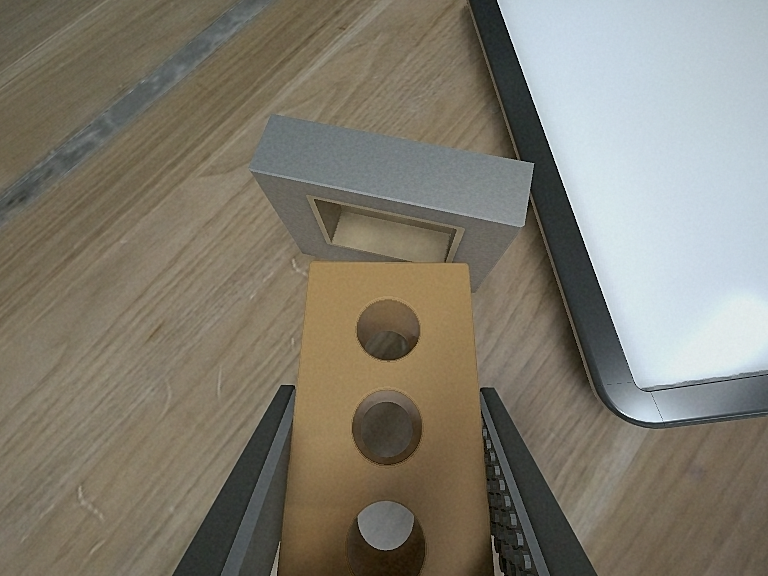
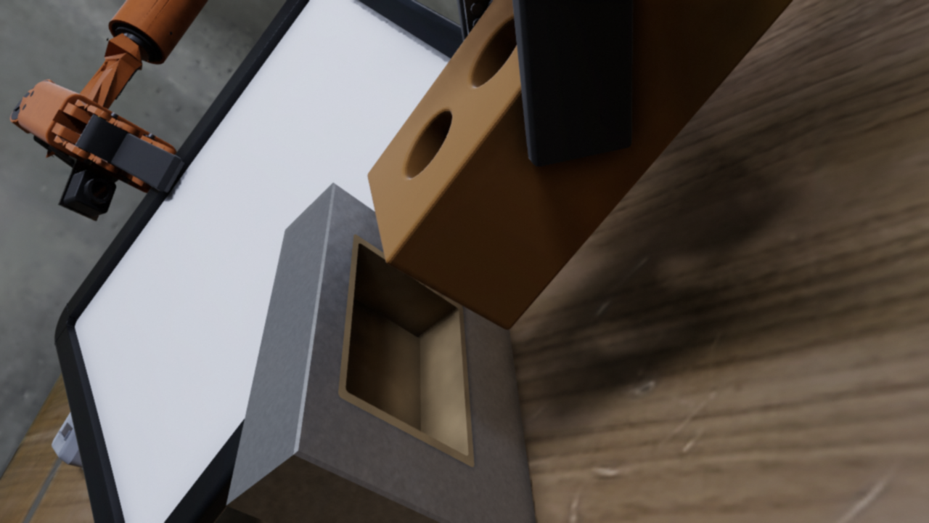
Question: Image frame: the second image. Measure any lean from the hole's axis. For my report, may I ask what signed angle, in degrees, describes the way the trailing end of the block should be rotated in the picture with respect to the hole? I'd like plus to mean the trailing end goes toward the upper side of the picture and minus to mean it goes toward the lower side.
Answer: -12°
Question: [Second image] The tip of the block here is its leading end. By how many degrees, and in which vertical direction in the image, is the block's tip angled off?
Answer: 12° down
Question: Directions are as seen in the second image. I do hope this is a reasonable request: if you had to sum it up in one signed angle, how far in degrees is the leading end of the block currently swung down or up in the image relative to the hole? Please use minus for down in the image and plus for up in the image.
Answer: -12°
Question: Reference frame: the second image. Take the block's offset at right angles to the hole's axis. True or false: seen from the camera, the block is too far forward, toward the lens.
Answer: True
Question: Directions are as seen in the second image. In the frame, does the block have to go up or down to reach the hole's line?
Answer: It has to go down in the frame.
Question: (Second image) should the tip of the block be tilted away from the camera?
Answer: yes
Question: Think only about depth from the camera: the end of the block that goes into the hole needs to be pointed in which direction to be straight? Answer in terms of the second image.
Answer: Away from the camera
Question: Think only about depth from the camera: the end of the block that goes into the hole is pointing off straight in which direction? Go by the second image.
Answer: Toward the camera
